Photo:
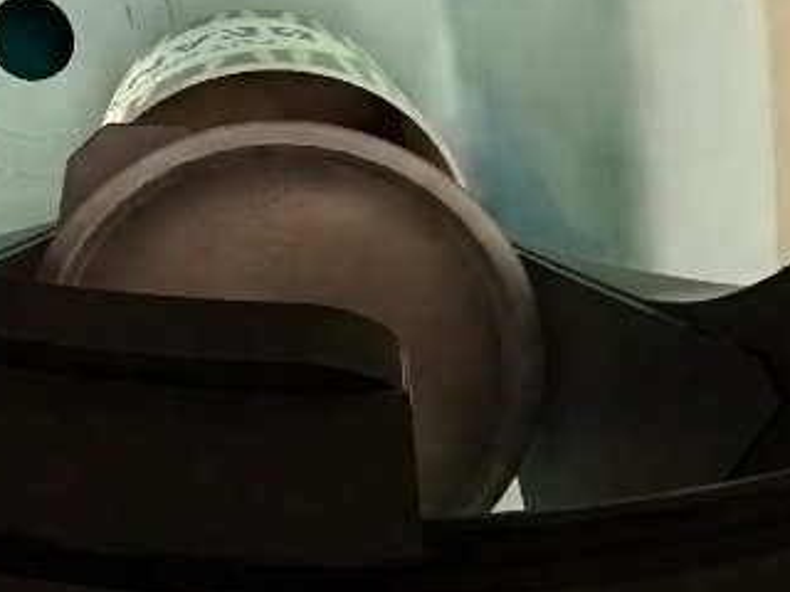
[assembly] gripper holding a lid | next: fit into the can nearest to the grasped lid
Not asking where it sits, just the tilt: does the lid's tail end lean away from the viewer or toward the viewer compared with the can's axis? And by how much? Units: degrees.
toward, 25°
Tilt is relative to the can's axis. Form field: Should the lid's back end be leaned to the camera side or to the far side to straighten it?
The back end should be leaned 25° to the far side.
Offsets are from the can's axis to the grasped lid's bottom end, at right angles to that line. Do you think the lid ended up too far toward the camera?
No
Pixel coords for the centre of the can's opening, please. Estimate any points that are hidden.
(272, 256)
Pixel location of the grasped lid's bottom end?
(280, 363)
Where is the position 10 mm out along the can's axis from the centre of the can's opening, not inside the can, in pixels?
(277, 282)
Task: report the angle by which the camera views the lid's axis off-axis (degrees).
5°
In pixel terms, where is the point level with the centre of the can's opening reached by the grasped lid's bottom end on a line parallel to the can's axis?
(270, 300)
